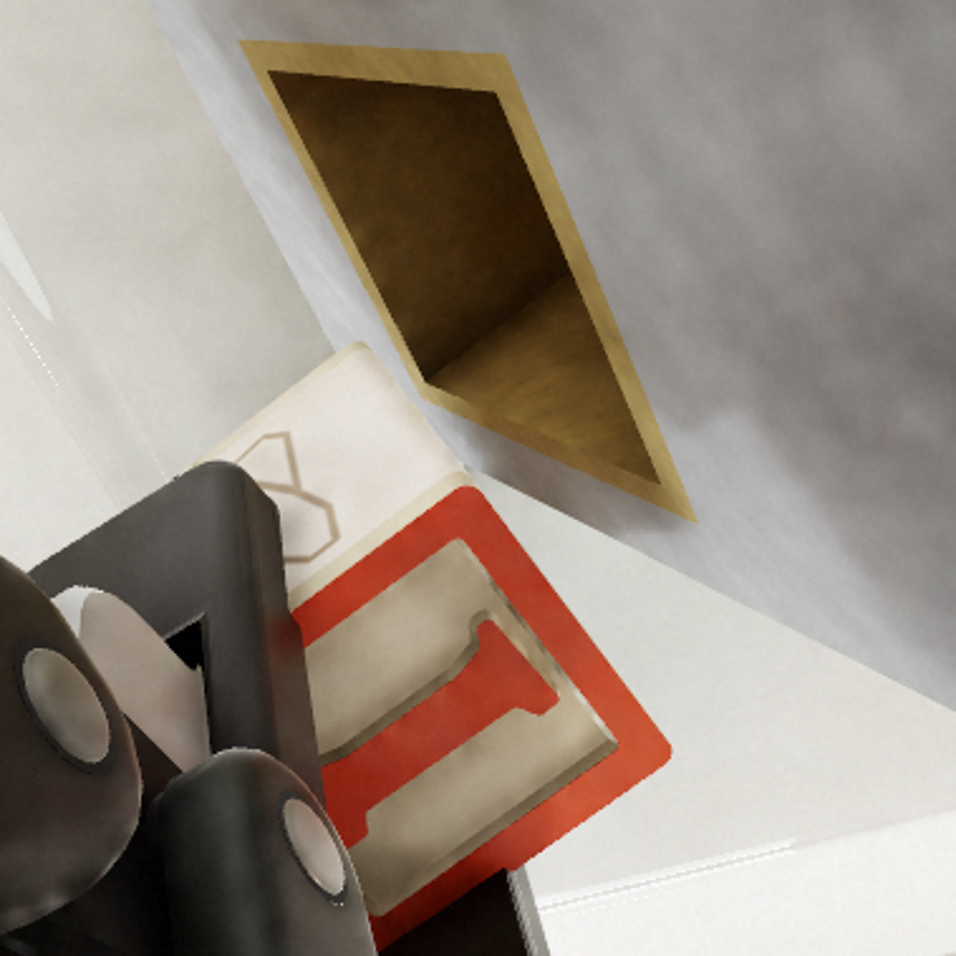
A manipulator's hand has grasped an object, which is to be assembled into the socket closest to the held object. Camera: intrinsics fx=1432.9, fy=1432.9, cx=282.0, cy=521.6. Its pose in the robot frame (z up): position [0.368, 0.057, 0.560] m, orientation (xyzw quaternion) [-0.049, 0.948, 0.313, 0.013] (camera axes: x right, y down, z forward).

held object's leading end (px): (509, 531)
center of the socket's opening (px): (453, 266)
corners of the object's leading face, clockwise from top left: (359, 334), (471, 477), (679, 755), (536, 569)
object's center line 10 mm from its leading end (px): (407, 607)
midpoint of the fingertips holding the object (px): (267, 676)
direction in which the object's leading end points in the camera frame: [0.79, -0.60, -0.11]
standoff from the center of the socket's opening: 7.0 mm
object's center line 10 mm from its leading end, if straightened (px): (412, 609)
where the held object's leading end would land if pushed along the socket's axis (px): (575, 479)
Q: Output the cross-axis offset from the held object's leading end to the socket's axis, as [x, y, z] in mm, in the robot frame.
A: [12.1, -15.5, -3.5]
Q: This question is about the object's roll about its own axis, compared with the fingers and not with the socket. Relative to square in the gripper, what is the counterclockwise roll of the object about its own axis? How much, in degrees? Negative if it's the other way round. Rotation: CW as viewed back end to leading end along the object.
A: 2
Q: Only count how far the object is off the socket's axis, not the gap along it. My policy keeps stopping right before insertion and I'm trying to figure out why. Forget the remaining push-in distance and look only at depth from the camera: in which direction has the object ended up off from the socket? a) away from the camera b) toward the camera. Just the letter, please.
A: a
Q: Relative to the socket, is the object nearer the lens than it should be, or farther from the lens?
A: Farther
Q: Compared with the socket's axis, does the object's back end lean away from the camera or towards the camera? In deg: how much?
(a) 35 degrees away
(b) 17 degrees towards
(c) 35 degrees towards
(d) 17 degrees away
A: d
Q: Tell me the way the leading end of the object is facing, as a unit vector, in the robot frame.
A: [-0.73, -0.61, -0.31]
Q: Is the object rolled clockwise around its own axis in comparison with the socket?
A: no
